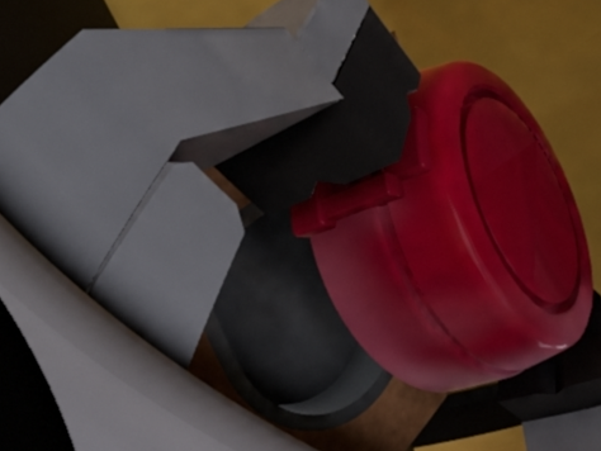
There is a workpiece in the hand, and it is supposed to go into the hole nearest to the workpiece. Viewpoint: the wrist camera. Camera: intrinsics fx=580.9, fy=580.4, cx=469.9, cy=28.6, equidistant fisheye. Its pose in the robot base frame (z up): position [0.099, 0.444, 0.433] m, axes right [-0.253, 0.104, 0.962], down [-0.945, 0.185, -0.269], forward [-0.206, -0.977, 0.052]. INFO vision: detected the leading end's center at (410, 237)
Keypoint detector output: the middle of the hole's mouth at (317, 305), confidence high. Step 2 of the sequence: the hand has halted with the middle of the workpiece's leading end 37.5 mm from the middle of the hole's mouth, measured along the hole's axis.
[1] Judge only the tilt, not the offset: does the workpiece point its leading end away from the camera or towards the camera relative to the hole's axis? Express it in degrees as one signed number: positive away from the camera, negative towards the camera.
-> -6
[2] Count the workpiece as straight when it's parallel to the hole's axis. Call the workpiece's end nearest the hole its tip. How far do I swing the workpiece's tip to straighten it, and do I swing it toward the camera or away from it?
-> 6°, away from the camera
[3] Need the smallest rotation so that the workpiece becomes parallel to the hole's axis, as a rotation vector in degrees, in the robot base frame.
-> [-13, -5, 6]
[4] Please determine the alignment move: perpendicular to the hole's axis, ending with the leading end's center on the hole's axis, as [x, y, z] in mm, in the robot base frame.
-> [-17.6, -2.2, 4.8]
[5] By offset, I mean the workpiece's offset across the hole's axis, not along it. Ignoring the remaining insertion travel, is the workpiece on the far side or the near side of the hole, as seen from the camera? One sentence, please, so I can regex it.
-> It is on the near side.
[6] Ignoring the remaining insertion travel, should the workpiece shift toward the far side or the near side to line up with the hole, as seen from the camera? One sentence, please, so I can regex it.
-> It should shift toward the far side.
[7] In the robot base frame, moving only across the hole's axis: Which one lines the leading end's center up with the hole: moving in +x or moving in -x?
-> -x
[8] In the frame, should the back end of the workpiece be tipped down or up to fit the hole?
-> down
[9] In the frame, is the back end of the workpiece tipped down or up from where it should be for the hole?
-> up
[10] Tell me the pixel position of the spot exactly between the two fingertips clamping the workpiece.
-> (471, 202)
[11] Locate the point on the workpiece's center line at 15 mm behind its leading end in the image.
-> (503, 202)
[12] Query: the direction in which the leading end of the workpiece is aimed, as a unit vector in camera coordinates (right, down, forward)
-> [-0.84, 0.45, 0.32]
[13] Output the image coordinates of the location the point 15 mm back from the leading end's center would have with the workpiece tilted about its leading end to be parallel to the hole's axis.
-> (501, 229)
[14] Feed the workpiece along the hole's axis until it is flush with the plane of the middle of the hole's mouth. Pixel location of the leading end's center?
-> (257, 243)
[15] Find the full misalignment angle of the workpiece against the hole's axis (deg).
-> 15 deg
